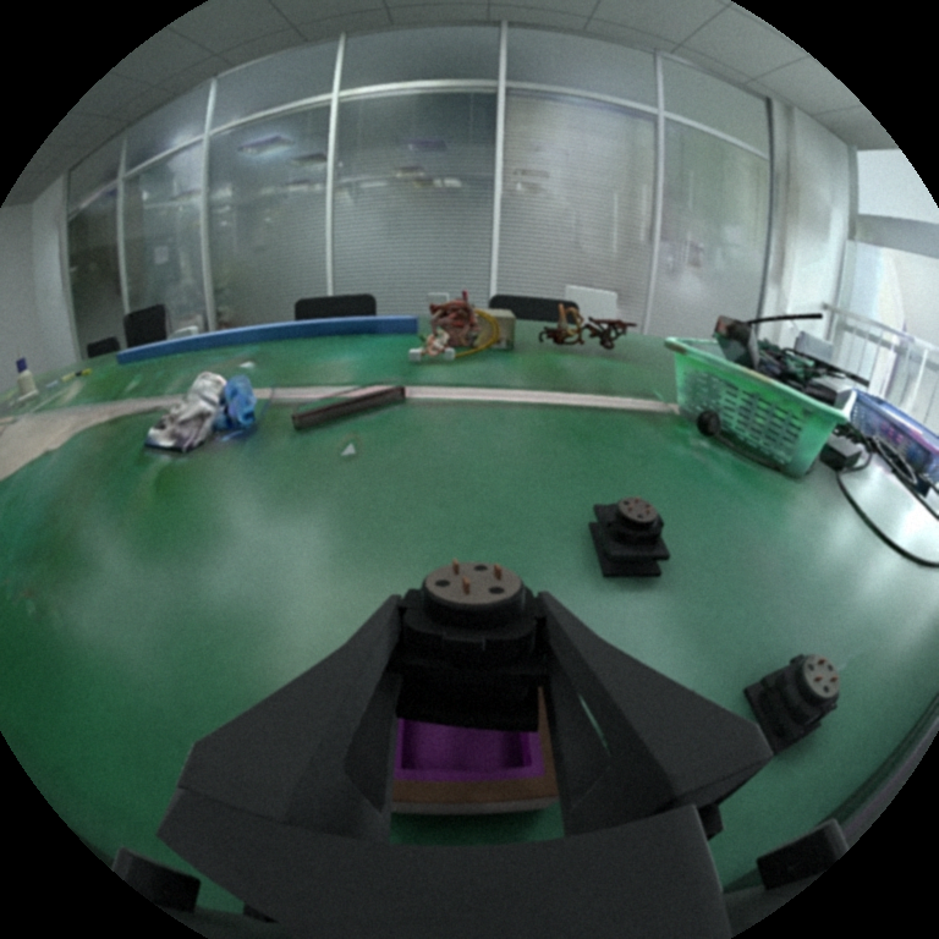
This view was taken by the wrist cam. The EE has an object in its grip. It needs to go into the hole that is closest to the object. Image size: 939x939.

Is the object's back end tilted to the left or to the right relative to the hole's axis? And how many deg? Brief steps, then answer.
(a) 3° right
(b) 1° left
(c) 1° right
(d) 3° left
Lower end at (471, 678)
30 mm back along its center line: (472, 598)
If it were straight, that would be at (476, 626)
The difference has a component of 5.7 px to the left
At about 3.77 px/mm, that's 5.7 / 3.77 = 1.5 mm
Its back end leans asin(1.5 / 30) = 3° that way, so its lower end points to the right
=> d

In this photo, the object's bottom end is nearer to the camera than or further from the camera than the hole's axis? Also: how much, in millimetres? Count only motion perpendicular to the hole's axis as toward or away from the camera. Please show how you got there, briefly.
Lower end at (471, 678), hole at (462, 708)
Gap along the axis ≈ 17.7 mm
Pushed straight in, it lands at (469, 699)
Its miss has a component of 9.2 px further from the camera
Scale that way ≈ 2.48 px/mm
Offset = 9.2 / 2.48 = 3.7 mm
=> 3.7 mm further

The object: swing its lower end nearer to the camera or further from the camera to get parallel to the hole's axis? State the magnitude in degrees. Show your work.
Lower end at (471, 678)
30 mm back along its center line: (472, 598)
If it were straight, that would be at (476, 626)
The difference has a component of 32.4 px further from the camera
At about 2.92 px/mm, that's 32.4 / 2.92 = 11.1 mm
Its back end leans asin(11.1 / 30) = 22° that way, so its lower end points nearer to the camera
=> 22° further

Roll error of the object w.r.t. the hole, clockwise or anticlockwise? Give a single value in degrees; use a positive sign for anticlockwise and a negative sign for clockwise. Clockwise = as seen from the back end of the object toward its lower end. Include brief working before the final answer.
Across its lower end, its midline runs from (408, 670) to (537, 682)
Matched to the hole, that would run from (406, 677) to (536, 674)
So it's rolled about 10° clockwise
=> -10

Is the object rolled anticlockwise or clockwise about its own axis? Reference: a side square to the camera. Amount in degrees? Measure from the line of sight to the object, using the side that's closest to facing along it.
7° clockwise
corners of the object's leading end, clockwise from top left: (425, 634), (536, 643), (537, 733), (387, 716)
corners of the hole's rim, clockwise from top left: (403, 652), (517, 652), (532, 766), (394, 768)
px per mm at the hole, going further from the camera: 2.5
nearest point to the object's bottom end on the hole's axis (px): (463, 687)
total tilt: 22°
